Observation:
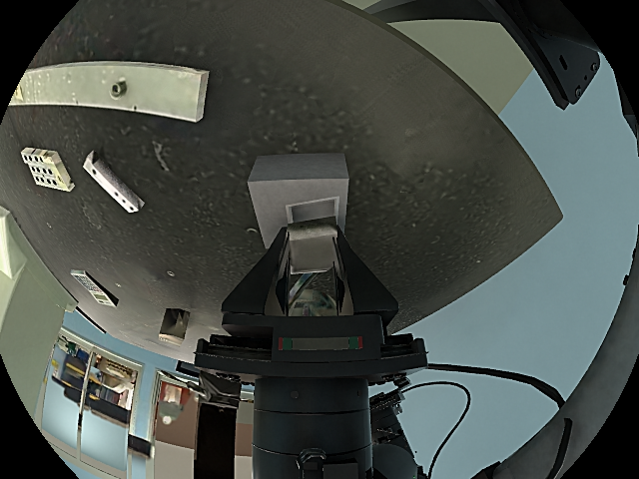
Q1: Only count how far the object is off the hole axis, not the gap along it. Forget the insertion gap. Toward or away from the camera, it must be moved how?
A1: Away from the camera

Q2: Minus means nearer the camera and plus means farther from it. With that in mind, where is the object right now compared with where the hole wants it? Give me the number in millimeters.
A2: -2.2 mm

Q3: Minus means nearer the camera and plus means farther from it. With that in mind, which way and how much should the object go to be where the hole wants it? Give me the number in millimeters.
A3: +2.2 mm
